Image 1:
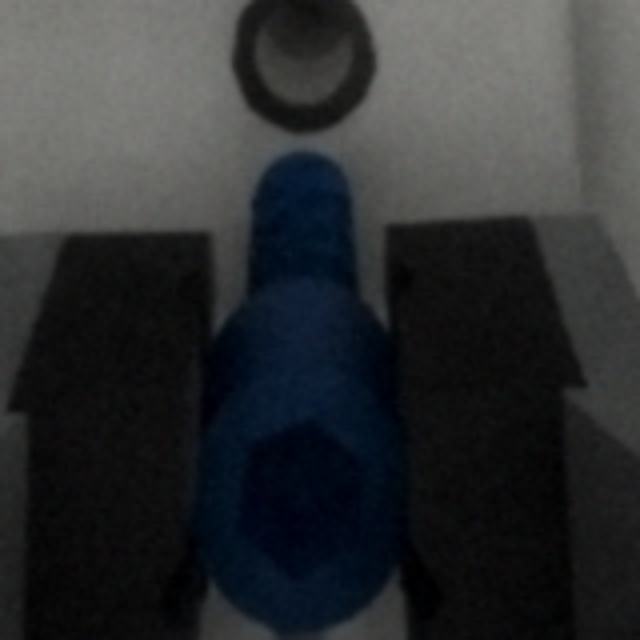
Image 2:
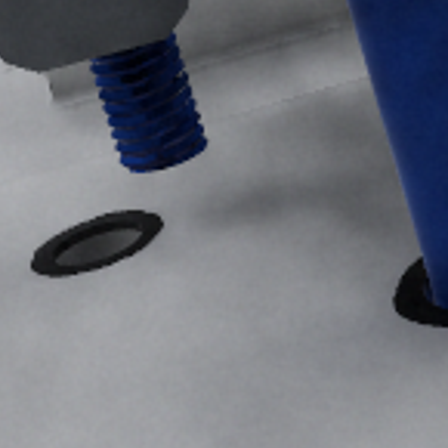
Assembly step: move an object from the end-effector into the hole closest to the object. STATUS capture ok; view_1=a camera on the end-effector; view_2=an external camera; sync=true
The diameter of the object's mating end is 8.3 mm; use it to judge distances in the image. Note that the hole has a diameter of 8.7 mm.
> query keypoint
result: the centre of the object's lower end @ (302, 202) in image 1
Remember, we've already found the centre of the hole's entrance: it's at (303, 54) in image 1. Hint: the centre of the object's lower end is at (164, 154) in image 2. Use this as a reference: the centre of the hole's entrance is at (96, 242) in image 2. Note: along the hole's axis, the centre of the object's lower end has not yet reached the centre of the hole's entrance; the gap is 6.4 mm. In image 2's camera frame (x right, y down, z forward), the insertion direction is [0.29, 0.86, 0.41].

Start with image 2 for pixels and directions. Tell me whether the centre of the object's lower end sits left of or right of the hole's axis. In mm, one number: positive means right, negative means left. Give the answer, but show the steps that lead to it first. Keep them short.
Leading end at (164, 154), hole at (96, 242)
Gap along the axis ≈ 6.4 mm
Pushed straight in, it lands at (185, 217)
Its miss has a component of 92.2 px right
Scale that way ≈ 10.98 px/mm
Offset = 92.2 / 10.98 = 8.4 mm
Answer: 8.4
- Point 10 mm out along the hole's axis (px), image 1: (300, 108)
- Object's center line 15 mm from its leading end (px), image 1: (301, 330)
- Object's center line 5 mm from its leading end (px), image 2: (148, 104)
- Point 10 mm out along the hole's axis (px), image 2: (62, 144)
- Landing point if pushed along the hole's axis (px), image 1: (304, 161)
